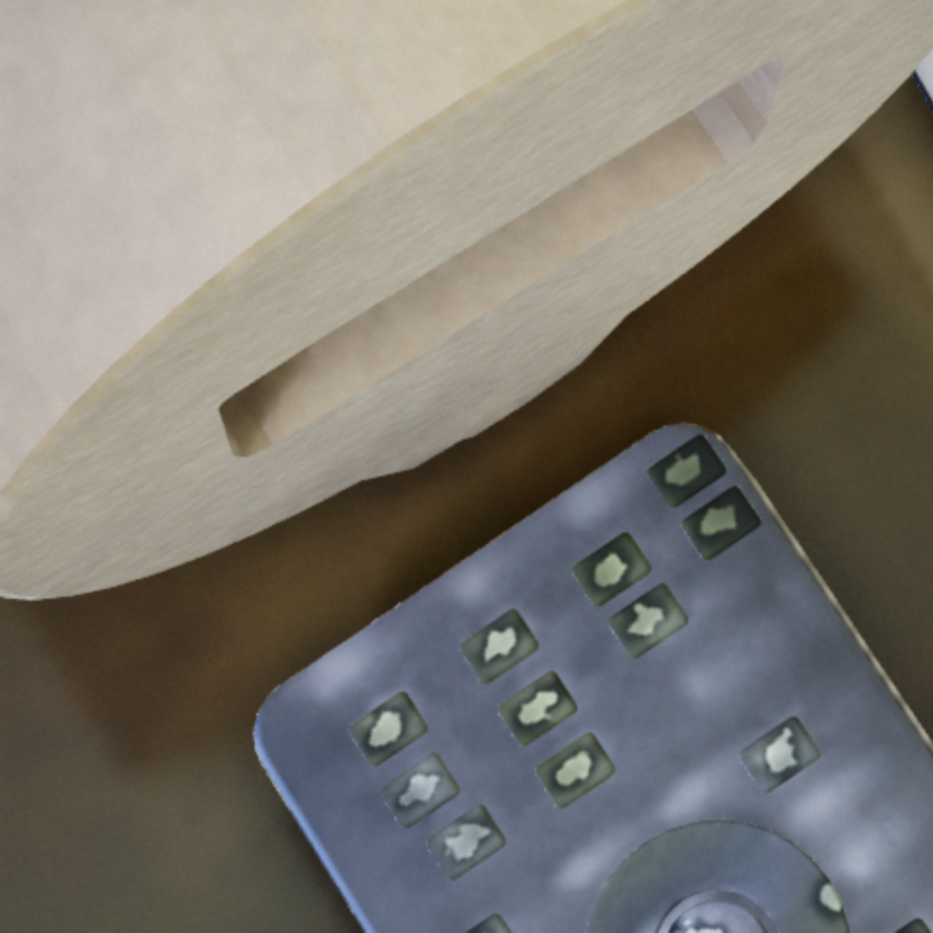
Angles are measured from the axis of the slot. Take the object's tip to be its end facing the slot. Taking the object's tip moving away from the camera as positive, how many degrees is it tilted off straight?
7°

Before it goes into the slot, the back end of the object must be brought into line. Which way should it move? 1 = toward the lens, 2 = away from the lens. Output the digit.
2

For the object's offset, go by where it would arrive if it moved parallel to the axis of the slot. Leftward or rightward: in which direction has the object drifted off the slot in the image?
Leftward

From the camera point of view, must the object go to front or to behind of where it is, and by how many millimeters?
To front, 39.7 mm

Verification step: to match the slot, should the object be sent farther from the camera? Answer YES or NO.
NO
